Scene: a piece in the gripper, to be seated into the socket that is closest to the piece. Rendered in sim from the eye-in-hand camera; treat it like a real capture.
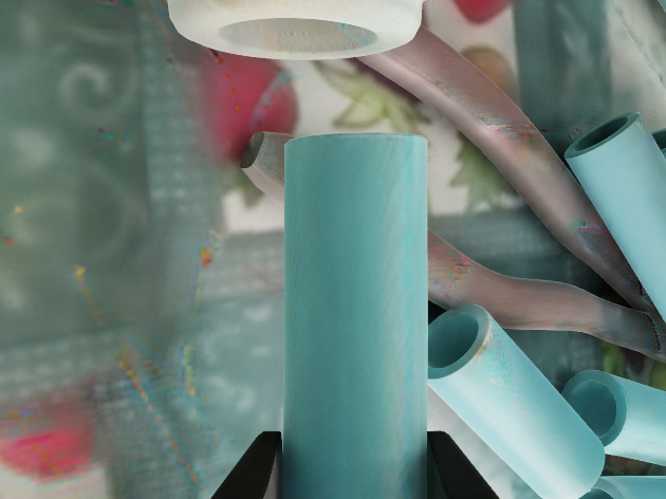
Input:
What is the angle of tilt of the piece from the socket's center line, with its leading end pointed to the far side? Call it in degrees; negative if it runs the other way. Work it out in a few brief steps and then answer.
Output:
Leading end at (356, 137)
50 mm back along its center line: (354, 477)
If it were straight, that would be at (356, 470)
The difference has a component of 7.5 px to the near side
At about 2.55 px/mm, that's 7.5 / 2.55 = 2.9 mm
Its rear end leans asin(2.9 / 50) = 3° that way, so its leading end points to the far side
Answer: 3

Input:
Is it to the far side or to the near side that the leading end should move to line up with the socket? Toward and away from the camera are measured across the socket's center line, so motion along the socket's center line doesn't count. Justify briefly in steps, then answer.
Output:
Leading end at (356, 137), socket at (298, 38)
Gap along the axis ≈ 13.9 mm
Pushed straight in, it lands at (356, 41)
Its miss has a component of 2.5 px to the far side
Scale that way ≈ 1.59 px/mm
Offset = 2.5 / 1.59 = 1.6 mm
Answer: Near side

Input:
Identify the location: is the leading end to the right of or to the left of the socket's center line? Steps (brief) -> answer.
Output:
Leading end at (356, 137), socket at (298, 38)
Gap along the axis ≈ 13.9 mm
Pushed straight in, it lands at (356, 41)
Its miss has a component of 57.9 px right
Scale that way ≈ 6.93 px/mm
Offset = 57.9 / 6.93 = 8.4 mm
Answer: Right
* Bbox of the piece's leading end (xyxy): [285, 125, 427, 147]
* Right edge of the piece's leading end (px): (427, 138)
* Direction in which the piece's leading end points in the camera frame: [0.00, -1.00, 0.00]
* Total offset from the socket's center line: 8.5 mm
